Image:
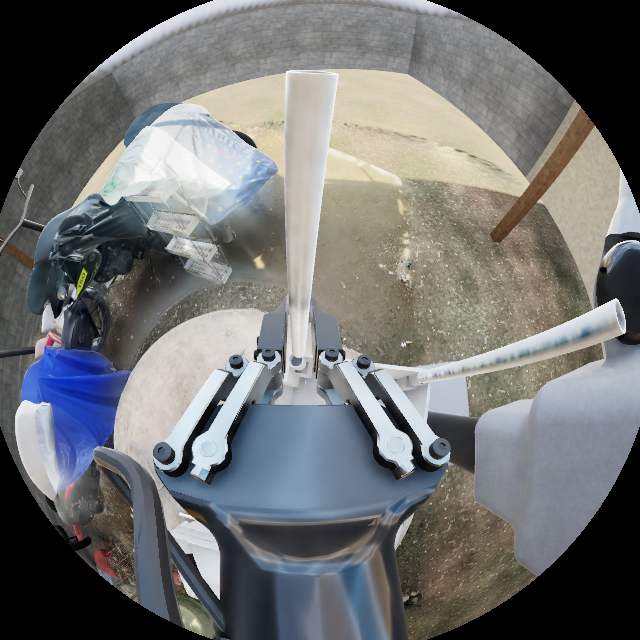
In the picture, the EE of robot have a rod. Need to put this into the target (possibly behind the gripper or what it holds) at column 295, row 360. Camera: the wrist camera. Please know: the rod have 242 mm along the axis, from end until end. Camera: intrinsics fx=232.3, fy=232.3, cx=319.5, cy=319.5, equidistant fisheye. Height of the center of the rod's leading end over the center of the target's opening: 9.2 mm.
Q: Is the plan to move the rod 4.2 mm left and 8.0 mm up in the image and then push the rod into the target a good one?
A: No. That move goes the wrong way. Tilt the rod's tail end 7° left and 8° down in the image, pivoting on its leading end. Shift the rod 4.2 mm left and 8.0 mm down in the image. Then push it straight in.

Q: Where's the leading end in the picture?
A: (298, 351)

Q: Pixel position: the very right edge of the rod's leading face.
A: (304, 352)

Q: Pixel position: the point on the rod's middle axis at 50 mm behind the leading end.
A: (298, 335)

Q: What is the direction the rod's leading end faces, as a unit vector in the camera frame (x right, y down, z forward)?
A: [-0.09, 0.42, 0.90]

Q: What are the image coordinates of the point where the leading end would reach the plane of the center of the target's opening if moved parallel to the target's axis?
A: (299, 353)

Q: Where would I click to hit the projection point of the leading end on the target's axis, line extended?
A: (294, 358)

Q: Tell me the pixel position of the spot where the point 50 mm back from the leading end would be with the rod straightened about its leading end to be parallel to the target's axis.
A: (291, 342)
